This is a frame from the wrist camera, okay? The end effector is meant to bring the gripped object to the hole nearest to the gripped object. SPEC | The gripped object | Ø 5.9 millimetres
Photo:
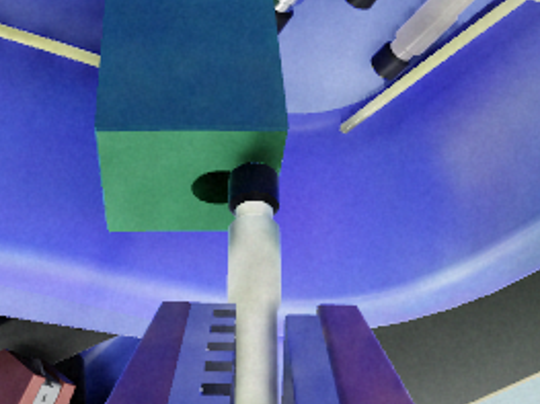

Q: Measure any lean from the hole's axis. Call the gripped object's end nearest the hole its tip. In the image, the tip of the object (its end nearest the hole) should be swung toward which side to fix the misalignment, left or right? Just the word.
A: left

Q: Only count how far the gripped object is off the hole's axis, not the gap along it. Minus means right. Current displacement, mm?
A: -4.2 mm

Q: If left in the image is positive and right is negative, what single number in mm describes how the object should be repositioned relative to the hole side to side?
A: +4.2 mm

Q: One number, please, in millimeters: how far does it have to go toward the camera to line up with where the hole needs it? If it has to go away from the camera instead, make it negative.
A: -4.0 mm

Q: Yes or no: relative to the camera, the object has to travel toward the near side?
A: No
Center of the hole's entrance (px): [220, 187]
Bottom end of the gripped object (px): [253, 173]
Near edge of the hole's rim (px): [218, 170]
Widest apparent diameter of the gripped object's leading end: 49 px
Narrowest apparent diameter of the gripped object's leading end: 30 px
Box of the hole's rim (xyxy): [191, 170, 248, 204]
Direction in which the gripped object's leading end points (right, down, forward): [0.02, -0.91, 0.40]
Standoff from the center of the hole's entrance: 1.2 mm
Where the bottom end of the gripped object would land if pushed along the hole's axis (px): [253, 166]
